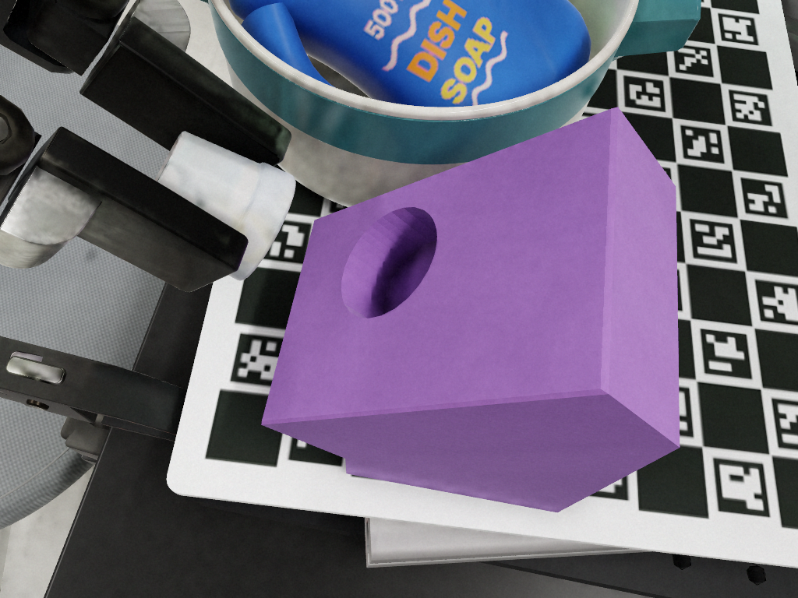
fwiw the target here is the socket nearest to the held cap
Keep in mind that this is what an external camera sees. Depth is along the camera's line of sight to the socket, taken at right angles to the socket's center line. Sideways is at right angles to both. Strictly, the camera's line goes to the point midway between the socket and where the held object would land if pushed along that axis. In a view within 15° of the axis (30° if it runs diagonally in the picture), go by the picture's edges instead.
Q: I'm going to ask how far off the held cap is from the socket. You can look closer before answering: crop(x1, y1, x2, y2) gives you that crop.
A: crop(80, 20, 530, 470)
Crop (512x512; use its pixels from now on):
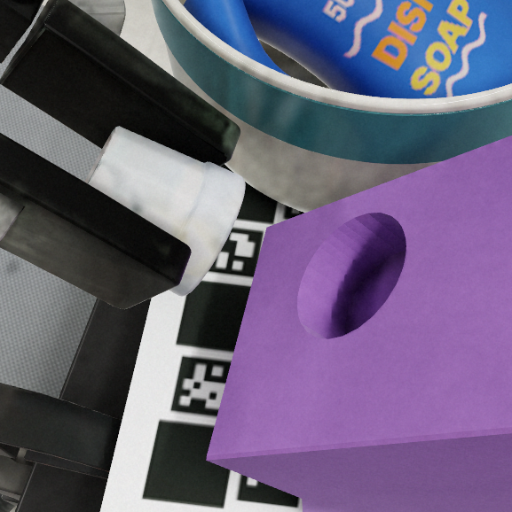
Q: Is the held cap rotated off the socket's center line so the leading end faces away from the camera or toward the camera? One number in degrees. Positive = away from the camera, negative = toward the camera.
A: -15
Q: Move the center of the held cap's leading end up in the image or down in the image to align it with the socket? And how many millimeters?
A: 8.5 mm up
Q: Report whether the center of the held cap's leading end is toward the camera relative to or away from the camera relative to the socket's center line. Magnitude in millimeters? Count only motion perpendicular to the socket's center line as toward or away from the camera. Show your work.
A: Leading end at [213, 237], socket at [348, 273]
Gap along the axis ≈ 21.4 mm
Pushed straight in, it lands at [294, 289]
Its miss has a component of 36.5 px away from the camera
Scale that way ≈ 2.93 px/mm
Offset = 36.5 / 2.93 = 12.5 mm
Final answer: 12.5 mm away
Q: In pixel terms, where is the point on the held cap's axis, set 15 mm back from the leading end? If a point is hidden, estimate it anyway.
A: [138, 197]
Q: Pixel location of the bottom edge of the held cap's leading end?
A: [181, 296]
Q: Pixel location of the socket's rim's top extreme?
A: [389, 213]
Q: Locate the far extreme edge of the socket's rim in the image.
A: [314, 252]
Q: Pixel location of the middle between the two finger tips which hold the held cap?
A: [187, 220]
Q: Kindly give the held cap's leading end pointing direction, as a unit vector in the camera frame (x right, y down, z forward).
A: [0.81, 0.43, 0.40]
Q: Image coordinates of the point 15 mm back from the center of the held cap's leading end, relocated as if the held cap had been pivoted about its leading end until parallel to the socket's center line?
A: [146, 194]
